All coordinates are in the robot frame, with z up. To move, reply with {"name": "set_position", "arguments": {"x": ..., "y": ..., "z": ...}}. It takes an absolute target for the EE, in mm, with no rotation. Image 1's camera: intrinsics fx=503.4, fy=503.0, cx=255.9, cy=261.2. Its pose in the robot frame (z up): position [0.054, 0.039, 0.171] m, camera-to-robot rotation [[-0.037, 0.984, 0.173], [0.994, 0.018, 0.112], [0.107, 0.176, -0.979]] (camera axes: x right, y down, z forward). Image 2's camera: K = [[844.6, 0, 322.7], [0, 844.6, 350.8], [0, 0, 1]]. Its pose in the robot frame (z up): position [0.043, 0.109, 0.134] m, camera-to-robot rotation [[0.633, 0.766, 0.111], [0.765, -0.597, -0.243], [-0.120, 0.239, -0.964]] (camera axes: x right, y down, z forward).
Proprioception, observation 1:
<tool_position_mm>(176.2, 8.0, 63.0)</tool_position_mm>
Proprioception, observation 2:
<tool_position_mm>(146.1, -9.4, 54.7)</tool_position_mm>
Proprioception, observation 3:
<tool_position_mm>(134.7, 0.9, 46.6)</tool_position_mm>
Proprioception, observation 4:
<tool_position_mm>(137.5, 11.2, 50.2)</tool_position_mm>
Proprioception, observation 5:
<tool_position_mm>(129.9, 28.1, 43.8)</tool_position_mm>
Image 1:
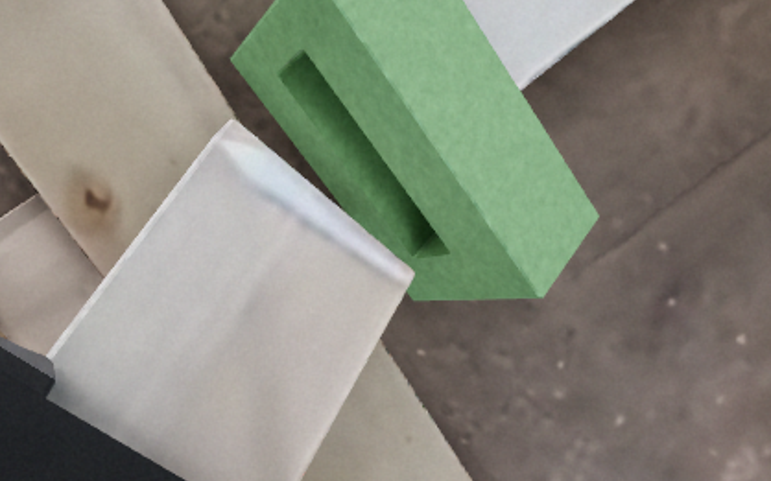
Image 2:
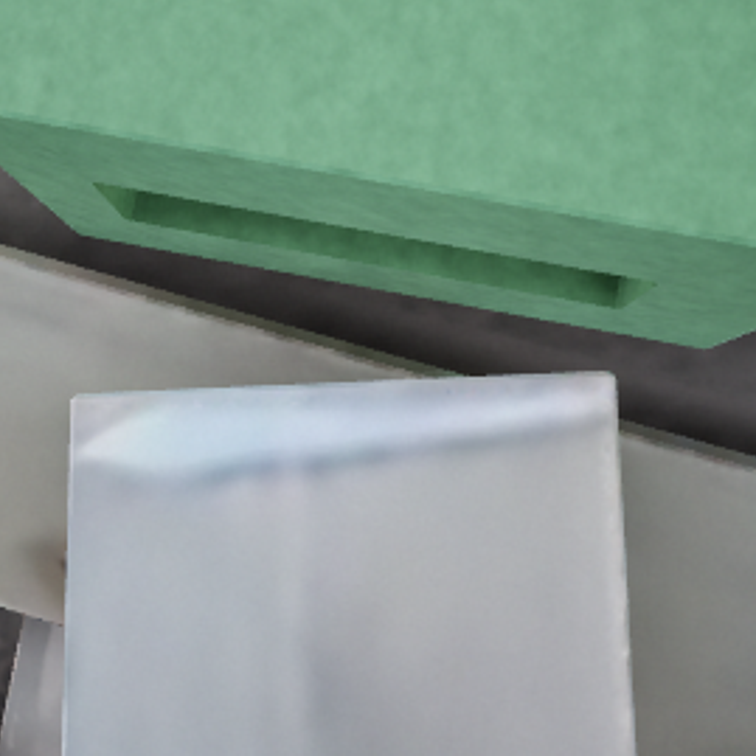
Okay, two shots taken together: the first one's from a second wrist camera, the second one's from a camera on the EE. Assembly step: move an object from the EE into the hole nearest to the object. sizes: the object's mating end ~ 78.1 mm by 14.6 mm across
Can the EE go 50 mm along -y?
{"name": "set_position", "arguments": {"x": 129.9, "y": -21.9, "z": 43.8}}

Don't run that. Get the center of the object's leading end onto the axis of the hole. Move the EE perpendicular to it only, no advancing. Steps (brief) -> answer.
Now at (129.9, 28.1, 43.8)
Move by (-0.7, 0.6, 2.0)
x: 129.9 - 0.7 = 129.2
y: 28.1 + 0.6 = 28.7
z: 43.8 + 2.0 = 45.8
Final answer: {"name": "set_position", "arguments": {"x": 129.2, "y": 28.7, "z": 45.8}}

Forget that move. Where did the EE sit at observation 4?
(137.5, 11.2, 50.2)
